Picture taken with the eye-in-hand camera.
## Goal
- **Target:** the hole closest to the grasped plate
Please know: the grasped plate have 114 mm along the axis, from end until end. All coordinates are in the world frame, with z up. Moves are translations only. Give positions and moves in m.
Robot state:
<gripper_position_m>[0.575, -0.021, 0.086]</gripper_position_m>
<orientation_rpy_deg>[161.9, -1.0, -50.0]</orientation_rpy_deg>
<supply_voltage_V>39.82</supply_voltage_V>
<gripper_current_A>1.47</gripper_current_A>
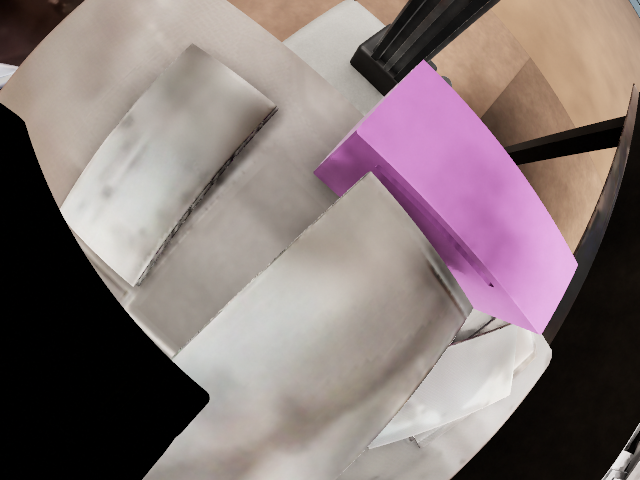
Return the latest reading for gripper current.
1.47 A
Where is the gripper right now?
[0.575, -0.021, 0.086]
